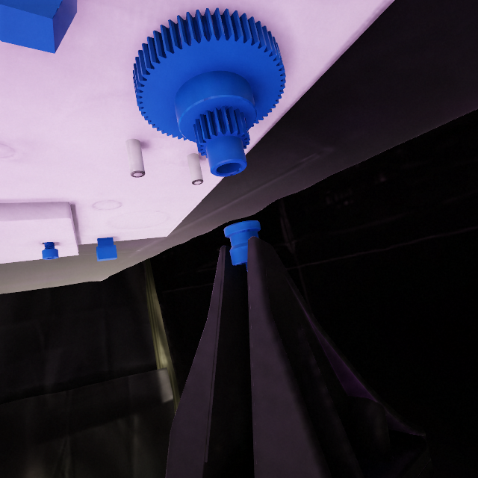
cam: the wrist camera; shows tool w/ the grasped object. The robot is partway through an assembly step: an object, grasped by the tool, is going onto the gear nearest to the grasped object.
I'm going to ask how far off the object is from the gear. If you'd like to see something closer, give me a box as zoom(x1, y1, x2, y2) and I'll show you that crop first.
zoom(170, 140, 330, 300)
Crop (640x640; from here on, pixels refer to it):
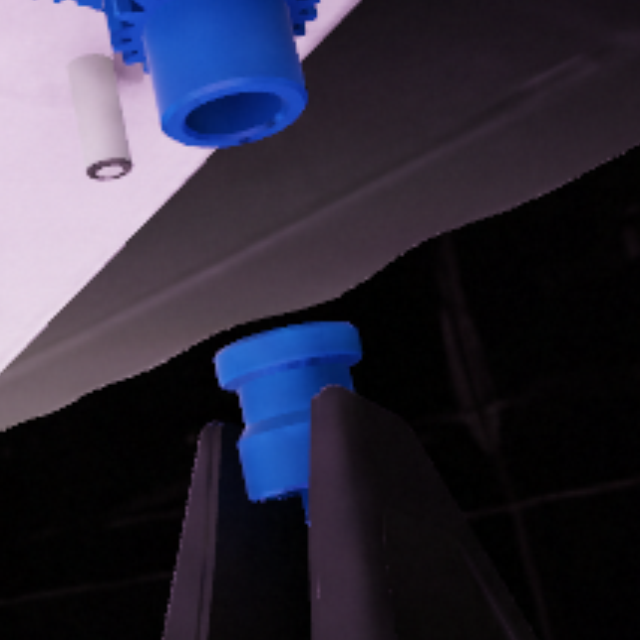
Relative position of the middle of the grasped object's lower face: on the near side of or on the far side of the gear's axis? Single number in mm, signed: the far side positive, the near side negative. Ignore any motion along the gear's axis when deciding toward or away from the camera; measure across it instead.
+1.7
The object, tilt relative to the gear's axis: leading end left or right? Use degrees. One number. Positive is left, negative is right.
0
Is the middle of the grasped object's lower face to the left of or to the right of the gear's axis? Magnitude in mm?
0.2 mm right
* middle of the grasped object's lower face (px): (285, 341)
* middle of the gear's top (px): (235, 117)
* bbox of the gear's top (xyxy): [161, 81, 309, 150]
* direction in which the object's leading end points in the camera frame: [-0.21, -0.97, 0.14]
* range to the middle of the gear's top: 11.4 cm
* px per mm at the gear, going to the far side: 4.1
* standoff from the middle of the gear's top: 23.4 mm
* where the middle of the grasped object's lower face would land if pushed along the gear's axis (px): (239, 123)
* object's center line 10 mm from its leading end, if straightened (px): (305, 438)
